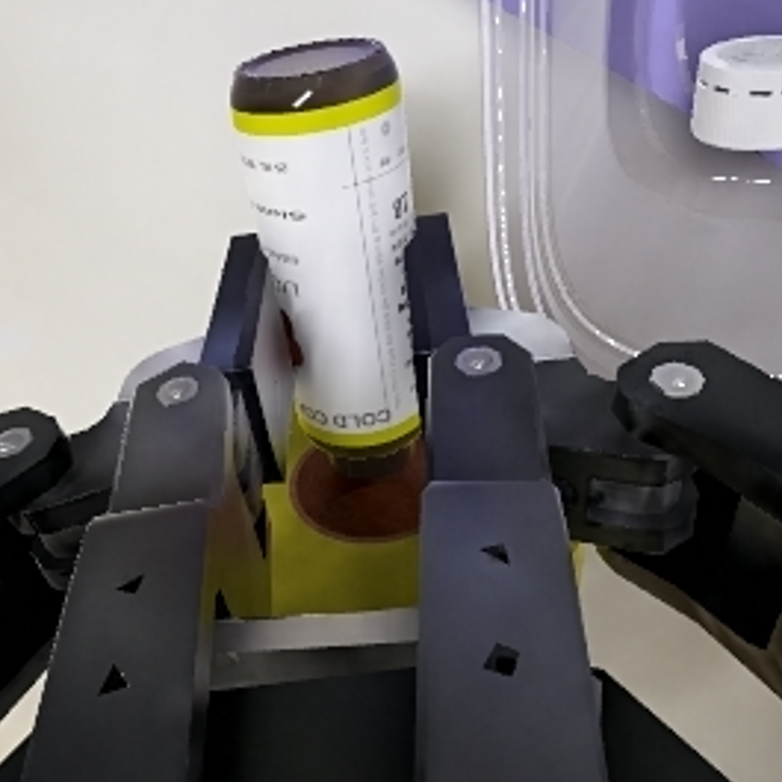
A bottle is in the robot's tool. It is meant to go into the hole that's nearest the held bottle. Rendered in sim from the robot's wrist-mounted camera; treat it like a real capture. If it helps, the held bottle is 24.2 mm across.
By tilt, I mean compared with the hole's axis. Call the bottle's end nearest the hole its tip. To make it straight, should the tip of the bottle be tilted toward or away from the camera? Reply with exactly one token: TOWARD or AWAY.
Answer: AWAY
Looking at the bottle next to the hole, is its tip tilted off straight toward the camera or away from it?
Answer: Its tip is tilted off toward the camera.
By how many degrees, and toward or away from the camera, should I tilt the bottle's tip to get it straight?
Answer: 2.2 degrees, away from the camera.
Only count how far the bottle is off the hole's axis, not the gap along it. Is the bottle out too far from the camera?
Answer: Yes
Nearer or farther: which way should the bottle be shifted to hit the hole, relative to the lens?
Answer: Nearer
